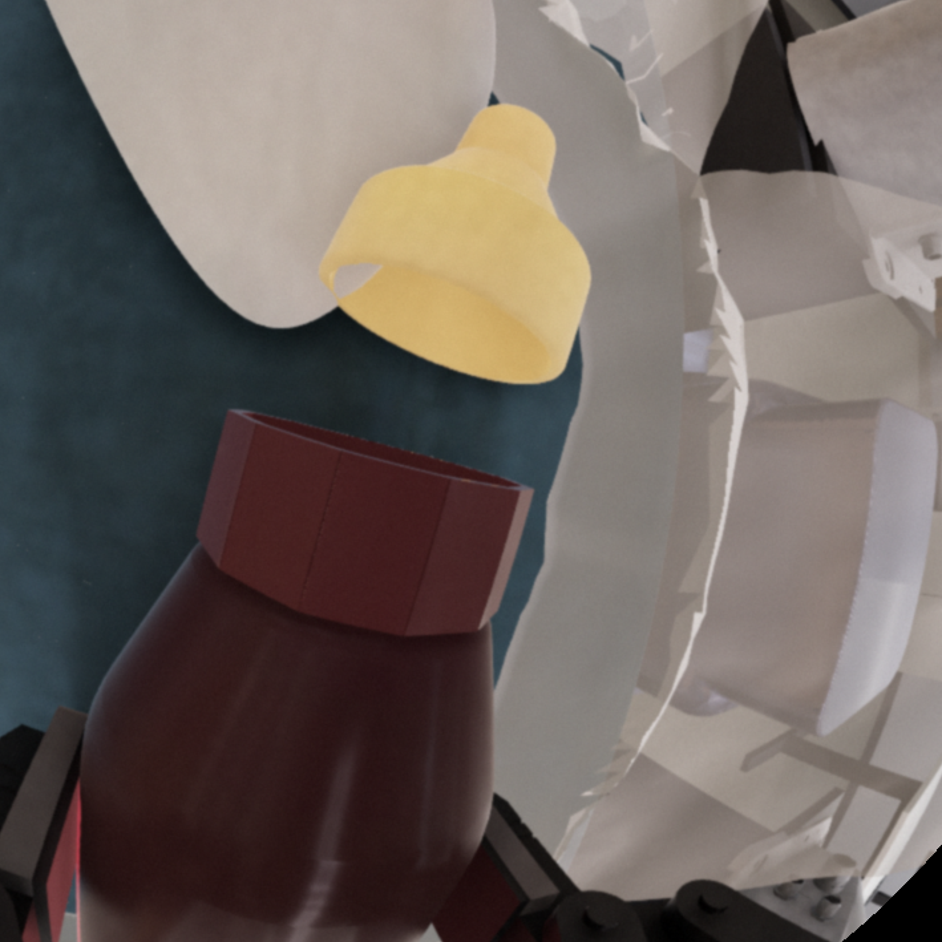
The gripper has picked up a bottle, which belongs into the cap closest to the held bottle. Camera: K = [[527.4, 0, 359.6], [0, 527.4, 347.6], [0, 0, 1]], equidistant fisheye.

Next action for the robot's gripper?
Swing the bottle's back end 9° to the left and 7° toward the viewer, pivoting on its leading end. Shift the bottle 18.4 mm away from the viewer. Then guide it straight in.
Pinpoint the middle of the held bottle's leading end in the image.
(381, 449)
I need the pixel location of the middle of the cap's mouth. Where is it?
(437, 328)
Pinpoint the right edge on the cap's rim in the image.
(544, 375)
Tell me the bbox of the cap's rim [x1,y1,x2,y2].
[329, 263, 550, 380]
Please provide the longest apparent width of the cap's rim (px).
238 px
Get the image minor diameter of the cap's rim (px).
77 px
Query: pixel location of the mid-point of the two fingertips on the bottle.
(259, 798)
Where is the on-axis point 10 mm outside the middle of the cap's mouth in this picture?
(413, 384)
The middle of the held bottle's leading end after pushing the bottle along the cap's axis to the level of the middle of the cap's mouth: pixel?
(451, 286)
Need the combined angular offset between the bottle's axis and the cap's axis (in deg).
11°
